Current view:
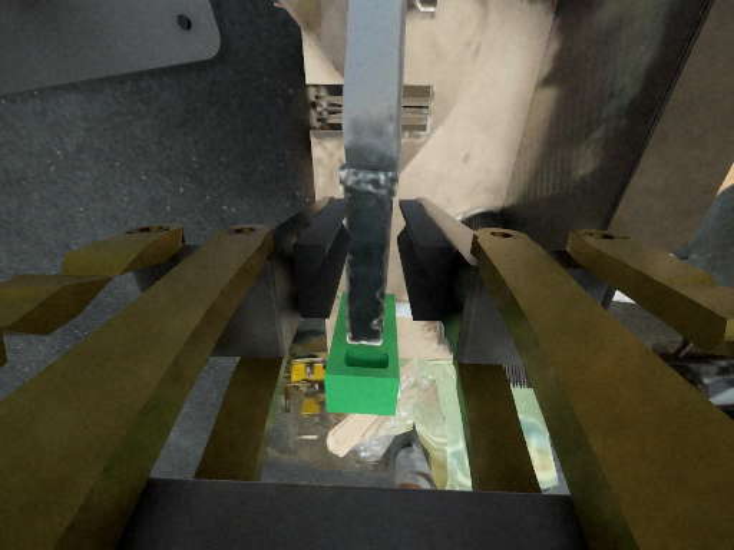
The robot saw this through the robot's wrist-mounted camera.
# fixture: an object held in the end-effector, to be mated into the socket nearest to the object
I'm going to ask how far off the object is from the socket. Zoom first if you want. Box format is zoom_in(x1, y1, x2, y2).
zoom_in(240, 220, 450, 430)
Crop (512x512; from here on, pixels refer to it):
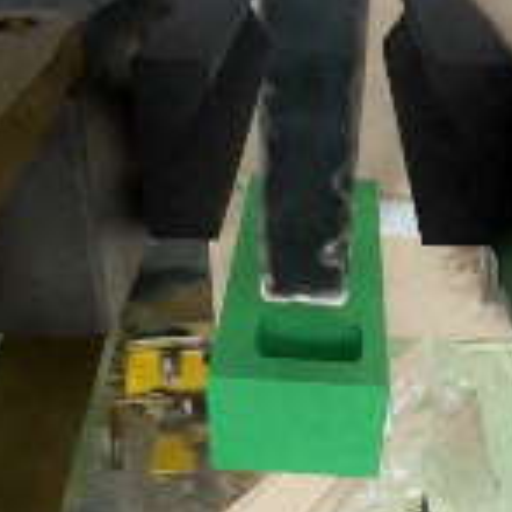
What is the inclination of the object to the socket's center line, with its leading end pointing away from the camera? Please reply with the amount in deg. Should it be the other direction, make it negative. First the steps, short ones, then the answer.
If it were straight, the object would be seen about 46° from end-on
It's seen about 44° from end-on
Its rear end leans 46 - 44 = 2° nearer to the camera, so its leading end points further from the camera
So: 2
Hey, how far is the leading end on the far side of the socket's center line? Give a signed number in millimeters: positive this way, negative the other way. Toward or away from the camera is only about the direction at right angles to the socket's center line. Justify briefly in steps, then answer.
Leading end at (304, 297), socket at (309, 338)
Gap along the axis ≈ 10.9 mm
Pushed straight in, it lands at (302, 328)
Its miss has a component of 10.0 px further from the camera
Scale that way ≈ 2.99 px/mm
Offset = 10.0 / 2.99 = 3.3 mm
So: 3.3
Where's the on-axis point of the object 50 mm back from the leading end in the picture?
(308, 126)
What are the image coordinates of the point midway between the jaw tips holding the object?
(328, 2)
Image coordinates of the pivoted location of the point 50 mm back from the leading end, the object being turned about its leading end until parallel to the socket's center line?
(310, 123)
